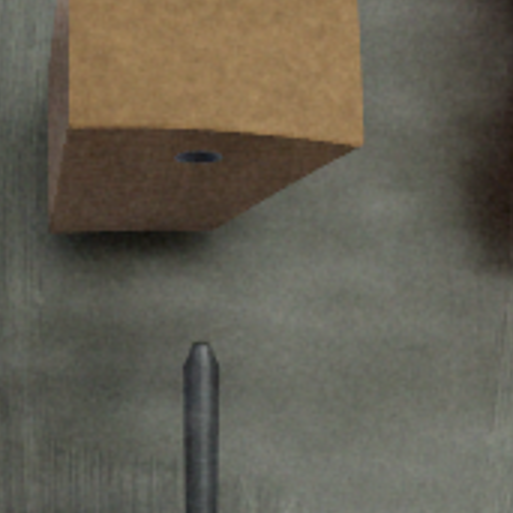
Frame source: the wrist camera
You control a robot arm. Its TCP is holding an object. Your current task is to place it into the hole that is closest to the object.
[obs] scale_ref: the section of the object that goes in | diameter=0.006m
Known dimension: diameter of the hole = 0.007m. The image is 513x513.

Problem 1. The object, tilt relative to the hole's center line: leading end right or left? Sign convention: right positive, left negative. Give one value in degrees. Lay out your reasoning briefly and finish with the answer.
Leading end at [201, 342]
20 mm back along its center line: [201, 453]
If it were straight, that would be at [203, 459]
The difference has a component of 1.8 px left
At about 5.81 px/mm, that's 1.8 / 5.81 = 0.3 mm
Its tail end leans asin(0.3 / 20) = 1° that way, so its leading end points right
So: 1
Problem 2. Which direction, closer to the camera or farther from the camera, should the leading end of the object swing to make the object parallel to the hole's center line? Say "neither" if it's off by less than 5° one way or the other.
farther
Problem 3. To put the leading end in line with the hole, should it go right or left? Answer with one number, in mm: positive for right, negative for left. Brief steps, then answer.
Leading end at [201, 342], hole at [198, 157]
Gap along the axis ≈ 32.2 mm
Pushed straight in, it lands at [198, 157]
Its miss has a component of 0.2 px left
Scale that way ≈ 6.2 px/mm
Offset = 0.2 / 6.2 = 0.0 mm
So: 0.0
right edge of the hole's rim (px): [220, 157]
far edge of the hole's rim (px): [198, 162]
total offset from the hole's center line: 0.3 mm
